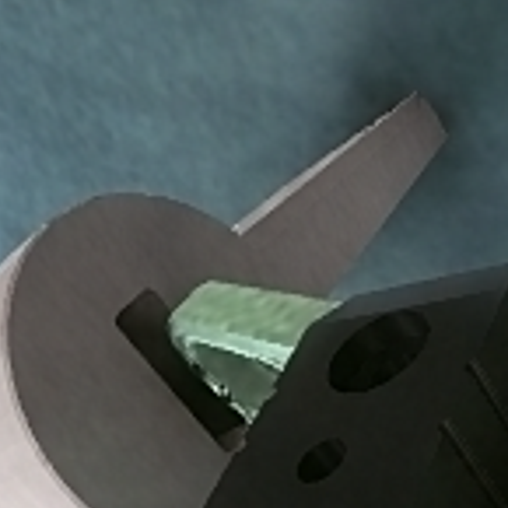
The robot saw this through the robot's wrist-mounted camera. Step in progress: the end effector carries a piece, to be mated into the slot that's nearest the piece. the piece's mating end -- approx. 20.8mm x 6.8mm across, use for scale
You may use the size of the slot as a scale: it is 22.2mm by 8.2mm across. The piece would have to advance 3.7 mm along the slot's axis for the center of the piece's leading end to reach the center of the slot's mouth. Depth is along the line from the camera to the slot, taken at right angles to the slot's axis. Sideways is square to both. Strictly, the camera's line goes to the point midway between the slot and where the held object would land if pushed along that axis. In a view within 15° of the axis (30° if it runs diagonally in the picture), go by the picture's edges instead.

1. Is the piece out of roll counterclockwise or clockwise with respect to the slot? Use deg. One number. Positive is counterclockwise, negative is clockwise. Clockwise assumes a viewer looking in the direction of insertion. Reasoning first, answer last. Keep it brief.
Across its leading end, its midline runs from [188, 369] to [224, 330]
Matched to the slot, that would run from [186, 366] to [226, 334]
So it's rolled about 9° counterclockwise
=> 9
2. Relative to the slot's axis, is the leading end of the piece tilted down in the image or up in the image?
up
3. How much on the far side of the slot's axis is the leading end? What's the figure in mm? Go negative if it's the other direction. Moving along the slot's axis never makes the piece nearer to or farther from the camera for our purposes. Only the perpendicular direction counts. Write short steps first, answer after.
Leading end at [206, 350], slot at [189, 371]
Gap along the axis ≈ 3.7 mm
Pushed straight in, it lands at [189, 359]
Its miss has a component of 6.2 px farther from the camera
Scale that way ≈ 6.1 px/mm
Offset = 6.2 / 6.1 = 1.0 mm
=> 1.0
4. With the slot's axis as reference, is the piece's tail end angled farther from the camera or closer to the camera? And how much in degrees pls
19 degrees closer
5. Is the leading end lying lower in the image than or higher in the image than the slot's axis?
higher
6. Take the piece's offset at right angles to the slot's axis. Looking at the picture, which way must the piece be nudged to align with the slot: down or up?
Down
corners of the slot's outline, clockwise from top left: [111, 319], [149, 284], [260, 418], [228, 456]
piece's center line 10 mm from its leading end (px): [248, 362]
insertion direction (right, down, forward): [-0.66, 0.24, 0.71]
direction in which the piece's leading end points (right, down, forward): [-0.59, -0.24, 0.77]
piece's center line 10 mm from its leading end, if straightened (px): [255, 322]
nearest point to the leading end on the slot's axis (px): [206, 362]
